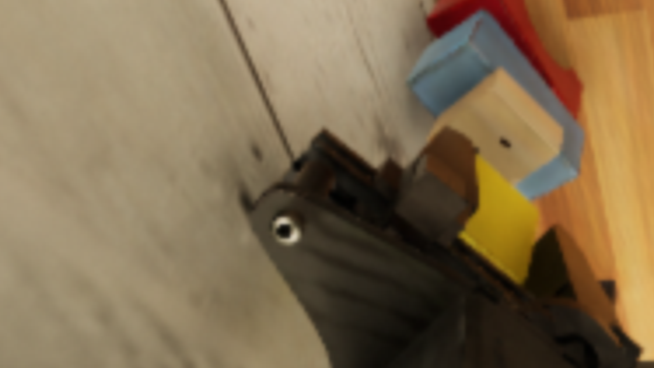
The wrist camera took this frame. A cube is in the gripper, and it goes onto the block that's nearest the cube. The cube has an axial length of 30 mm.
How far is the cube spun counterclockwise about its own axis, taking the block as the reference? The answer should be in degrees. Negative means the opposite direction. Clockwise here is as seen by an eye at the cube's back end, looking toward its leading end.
1
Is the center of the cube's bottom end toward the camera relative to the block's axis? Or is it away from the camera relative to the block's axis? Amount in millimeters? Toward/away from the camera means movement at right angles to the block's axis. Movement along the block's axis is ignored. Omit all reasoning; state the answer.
Away, 7 mm
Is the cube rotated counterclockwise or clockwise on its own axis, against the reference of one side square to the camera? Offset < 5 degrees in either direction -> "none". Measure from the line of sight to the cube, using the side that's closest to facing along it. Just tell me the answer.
Clockwise
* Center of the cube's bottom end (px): (472, 204)
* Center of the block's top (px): (492, 147)
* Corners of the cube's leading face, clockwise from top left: (404, 198), (470, 145), (542, 210), (473, 257)
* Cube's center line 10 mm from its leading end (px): (463, 226)
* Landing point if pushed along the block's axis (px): (486, 164)
